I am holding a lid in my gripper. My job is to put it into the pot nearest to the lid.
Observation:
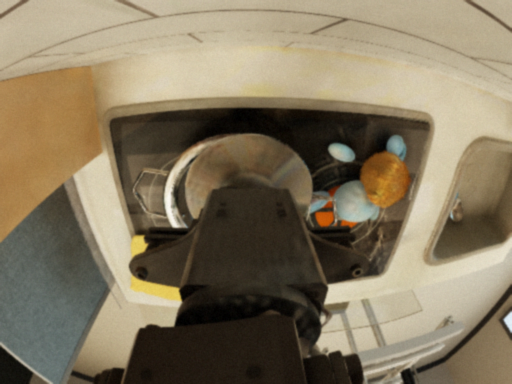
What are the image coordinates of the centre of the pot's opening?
[236, 208]

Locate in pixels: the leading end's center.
[248, 196]

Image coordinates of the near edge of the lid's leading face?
[251, 133]

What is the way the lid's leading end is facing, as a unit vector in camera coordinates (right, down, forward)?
[-0.03, -0.49, 0.87]

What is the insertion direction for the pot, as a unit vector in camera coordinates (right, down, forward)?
[-0.03, -0.48, 0.87]

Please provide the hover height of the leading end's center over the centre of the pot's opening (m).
0.0034

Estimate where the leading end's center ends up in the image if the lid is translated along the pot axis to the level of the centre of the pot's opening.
[248, 193]

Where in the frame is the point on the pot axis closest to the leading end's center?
[235, 211]

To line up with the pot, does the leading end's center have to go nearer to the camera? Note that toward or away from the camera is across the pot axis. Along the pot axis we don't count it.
no

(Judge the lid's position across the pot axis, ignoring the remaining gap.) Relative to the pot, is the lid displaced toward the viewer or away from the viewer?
Toward the viewer

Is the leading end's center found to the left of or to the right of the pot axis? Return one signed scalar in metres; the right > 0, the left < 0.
0.0080

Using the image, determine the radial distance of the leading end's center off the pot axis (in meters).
0.0142
